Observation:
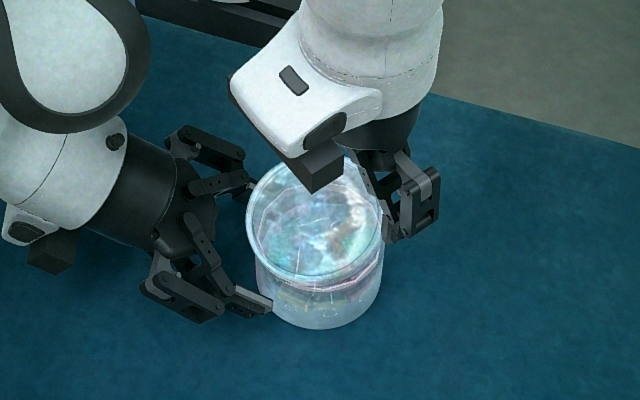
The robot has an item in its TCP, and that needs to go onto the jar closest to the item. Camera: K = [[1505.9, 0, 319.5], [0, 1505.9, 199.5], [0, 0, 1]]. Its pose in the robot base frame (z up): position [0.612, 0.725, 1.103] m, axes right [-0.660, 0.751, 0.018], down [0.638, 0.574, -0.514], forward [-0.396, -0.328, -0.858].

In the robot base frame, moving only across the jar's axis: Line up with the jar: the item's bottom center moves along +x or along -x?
-x
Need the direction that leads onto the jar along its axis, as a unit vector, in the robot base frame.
[0.00, 0.00, -1.00]
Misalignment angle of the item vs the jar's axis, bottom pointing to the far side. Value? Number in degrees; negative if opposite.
8
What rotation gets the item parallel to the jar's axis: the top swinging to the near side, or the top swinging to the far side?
Far side
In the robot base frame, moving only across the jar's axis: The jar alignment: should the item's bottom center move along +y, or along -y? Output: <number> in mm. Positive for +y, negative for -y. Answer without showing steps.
-0.1
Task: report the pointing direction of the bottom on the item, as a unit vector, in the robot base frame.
[-0.20, 0.02, -0.98]
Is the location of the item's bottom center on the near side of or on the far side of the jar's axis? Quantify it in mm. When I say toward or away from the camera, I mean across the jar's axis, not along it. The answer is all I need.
3.0 mm to the near side
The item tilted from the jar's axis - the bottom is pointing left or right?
Right
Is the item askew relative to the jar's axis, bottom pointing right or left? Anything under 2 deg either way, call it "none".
Right
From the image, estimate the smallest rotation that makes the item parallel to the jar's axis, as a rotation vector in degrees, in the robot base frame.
[-1, -12, 0]
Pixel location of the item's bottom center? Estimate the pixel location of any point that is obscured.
[317, 221]
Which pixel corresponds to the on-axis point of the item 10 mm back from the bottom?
[315, 216]
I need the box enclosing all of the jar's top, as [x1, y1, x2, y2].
[257, 181, 381, 289]
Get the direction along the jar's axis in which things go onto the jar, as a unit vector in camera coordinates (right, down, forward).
[-0.02, 0.51, 0.86]
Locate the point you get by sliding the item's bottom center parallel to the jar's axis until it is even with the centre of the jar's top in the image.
[316, 237]
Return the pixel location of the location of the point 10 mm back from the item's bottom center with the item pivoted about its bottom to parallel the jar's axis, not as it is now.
[317, 214]
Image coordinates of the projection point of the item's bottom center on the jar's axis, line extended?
[320, 218]
